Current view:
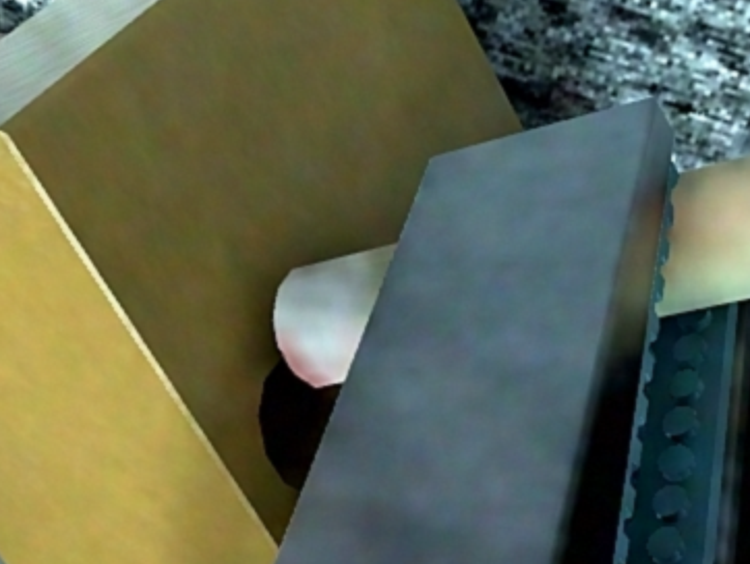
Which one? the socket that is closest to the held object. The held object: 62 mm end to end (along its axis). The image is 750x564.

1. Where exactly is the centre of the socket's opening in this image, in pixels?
(307, 423)

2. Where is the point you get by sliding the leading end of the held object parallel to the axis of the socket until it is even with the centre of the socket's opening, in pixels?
(288, 332)

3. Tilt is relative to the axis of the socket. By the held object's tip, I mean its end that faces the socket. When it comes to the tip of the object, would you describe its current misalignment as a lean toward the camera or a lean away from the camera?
Toward

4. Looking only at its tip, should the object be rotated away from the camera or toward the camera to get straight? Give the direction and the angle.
Away from the camera, 5°

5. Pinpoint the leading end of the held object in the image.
(303, 329)

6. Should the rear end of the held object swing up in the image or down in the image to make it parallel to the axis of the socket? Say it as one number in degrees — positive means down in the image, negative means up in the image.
0

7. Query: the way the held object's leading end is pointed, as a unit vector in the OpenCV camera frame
[-0.87, 0.22, 0.45]
